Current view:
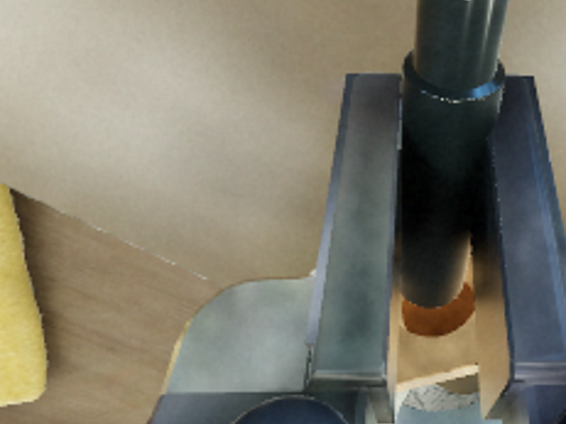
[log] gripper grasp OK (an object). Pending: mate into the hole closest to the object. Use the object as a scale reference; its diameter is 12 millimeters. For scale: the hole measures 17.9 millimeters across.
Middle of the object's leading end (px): x=429, y=275
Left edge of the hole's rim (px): x=383, y=283

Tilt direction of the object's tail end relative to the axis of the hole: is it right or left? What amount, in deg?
Right, 6 degrees
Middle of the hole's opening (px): x=432, y=282
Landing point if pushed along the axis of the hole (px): x=431, y=282
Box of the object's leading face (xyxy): [394, 245, 464, 309]
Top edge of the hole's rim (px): x=432, y=233

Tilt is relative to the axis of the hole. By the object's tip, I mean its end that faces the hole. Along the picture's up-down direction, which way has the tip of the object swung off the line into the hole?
Downward

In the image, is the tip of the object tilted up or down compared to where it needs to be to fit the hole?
down
